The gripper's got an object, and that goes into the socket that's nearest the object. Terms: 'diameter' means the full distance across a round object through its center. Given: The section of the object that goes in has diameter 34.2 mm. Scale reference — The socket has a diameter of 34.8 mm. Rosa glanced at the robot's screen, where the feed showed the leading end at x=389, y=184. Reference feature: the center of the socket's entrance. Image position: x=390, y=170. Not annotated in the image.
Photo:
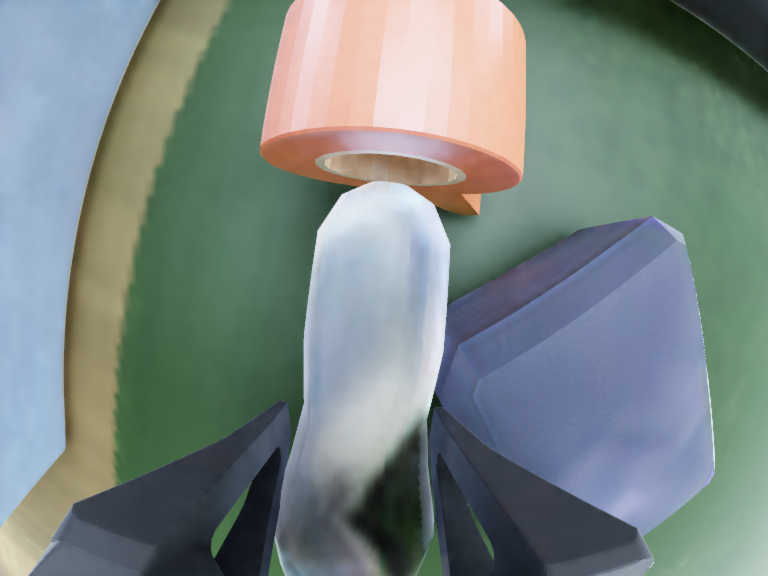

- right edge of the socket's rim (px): x=455, y=178
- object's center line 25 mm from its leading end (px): x=379, y=280
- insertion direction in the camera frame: [0.10, -0.99, -0.10]
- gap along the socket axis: 4.2 mm
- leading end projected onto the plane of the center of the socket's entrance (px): x=390, y=169
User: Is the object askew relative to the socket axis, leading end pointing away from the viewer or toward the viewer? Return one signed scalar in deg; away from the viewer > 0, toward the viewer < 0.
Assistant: -1
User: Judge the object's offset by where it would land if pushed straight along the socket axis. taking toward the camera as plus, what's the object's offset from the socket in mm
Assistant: +2.2 mm
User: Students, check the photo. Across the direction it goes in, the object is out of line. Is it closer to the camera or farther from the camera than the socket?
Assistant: Closer
